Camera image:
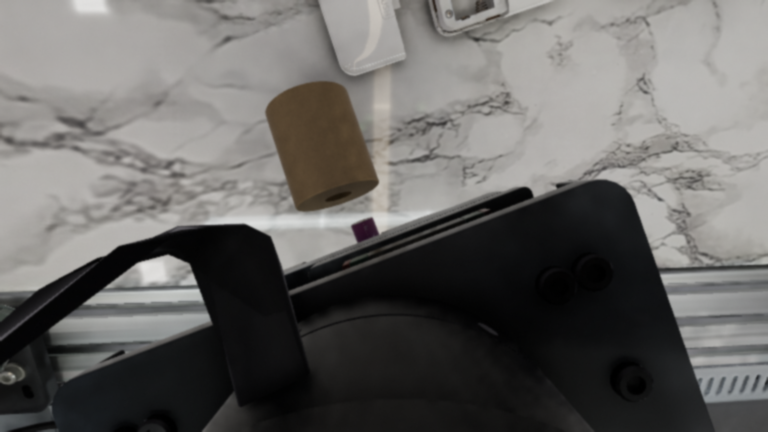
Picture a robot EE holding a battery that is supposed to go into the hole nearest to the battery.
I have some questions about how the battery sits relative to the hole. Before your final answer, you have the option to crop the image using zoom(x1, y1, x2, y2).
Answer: zoom(320, 170, 420, 270)
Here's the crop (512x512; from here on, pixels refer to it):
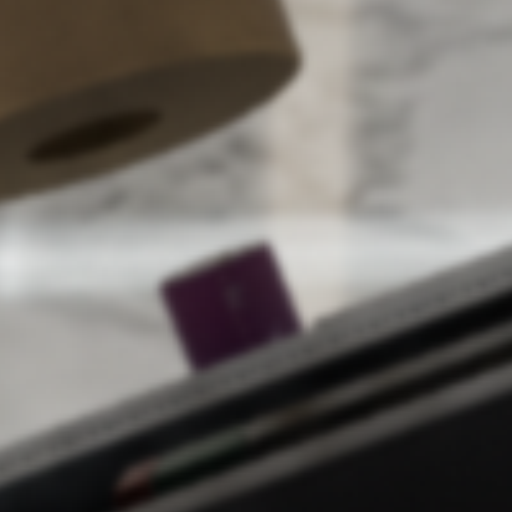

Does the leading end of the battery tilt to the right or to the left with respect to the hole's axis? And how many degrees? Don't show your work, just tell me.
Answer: left, 3°

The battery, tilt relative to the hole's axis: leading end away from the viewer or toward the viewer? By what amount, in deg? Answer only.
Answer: toward, 11°

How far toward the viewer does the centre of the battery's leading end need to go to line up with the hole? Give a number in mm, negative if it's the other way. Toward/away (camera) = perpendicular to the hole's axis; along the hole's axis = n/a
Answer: -1.9
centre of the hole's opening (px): (94, 136)
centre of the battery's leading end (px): (211, 257)
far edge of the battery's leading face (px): (208, 253)
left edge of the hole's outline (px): (27, 158)
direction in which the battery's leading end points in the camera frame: [-0.36, -0.93, -0.08]
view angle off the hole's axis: 78°
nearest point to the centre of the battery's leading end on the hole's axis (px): (144, 282)
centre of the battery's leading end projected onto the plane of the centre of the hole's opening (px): (160, 110)
